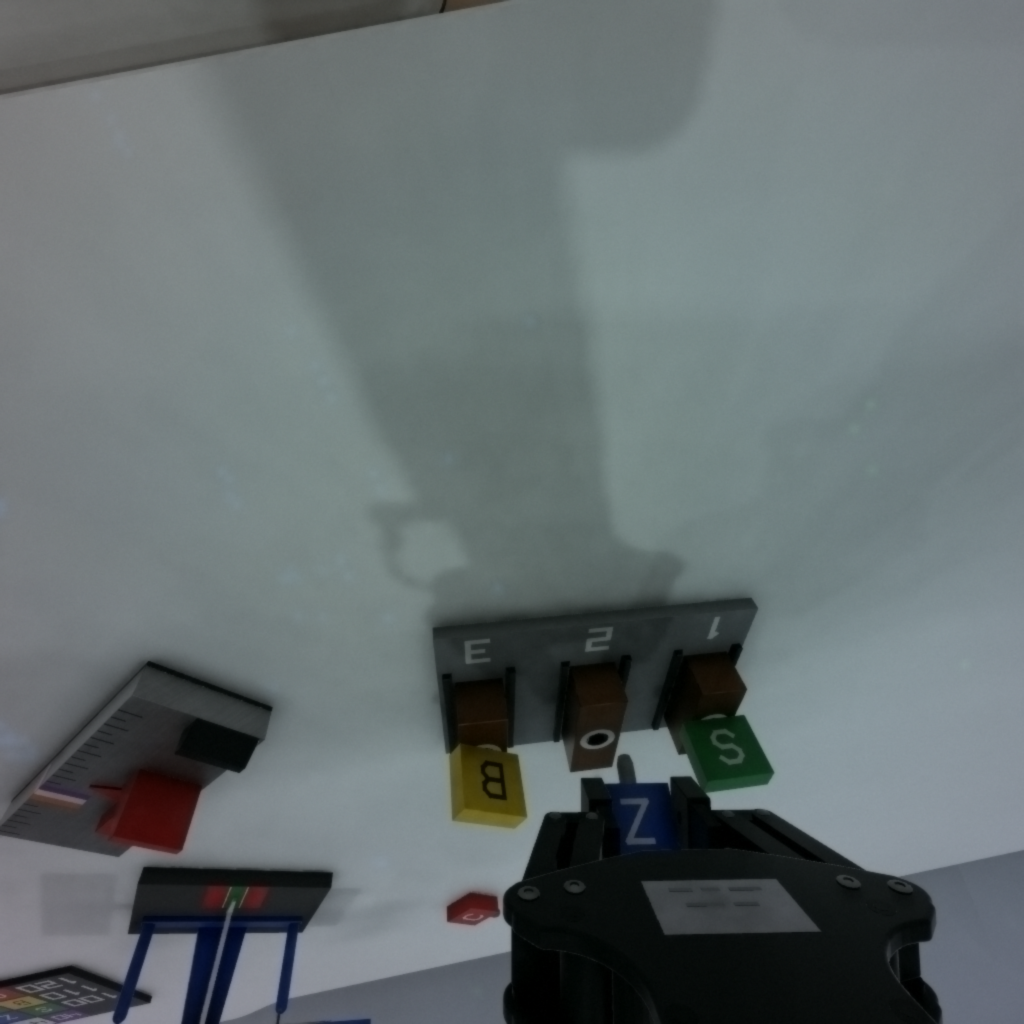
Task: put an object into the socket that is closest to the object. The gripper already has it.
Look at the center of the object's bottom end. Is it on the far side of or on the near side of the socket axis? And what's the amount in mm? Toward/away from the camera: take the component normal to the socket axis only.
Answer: 7.3 mm to the near side

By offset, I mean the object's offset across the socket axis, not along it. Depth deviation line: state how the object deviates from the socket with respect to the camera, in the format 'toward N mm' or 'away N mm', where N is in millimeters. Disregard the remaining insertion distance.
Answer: toward 7.3 mm

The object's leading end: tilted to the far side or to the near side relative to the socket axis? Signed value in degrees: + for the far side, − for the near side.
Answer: -4

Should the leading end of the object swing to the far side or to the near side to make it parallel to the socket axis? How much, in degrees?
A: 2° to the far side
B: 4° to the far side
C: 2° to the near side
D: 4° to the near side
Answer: B

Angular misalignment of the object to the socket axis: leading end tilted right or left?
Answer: Right

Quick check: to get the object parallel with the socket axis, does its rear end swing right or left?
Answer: Right

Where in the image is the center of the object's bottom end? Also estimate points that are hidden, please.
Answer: (623, 756)

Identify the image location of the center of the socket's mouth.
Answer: (597, 739)

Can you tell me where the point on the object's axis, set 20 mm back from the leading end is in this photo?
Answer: (633, 815)

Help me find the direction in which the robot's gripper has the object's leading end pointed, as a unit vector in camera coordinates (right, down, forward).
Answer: [-0.02, -0.69, 0.72]

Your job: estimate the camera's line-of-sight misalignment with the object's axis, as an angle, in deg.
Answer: 69

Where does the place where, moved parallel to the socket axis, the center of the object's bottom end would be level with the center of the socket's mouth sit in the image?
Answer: (614, 724)

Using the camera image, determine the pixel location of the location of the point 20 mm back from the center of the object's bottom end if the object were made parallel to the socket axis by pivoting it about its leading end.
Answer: (641, 812)
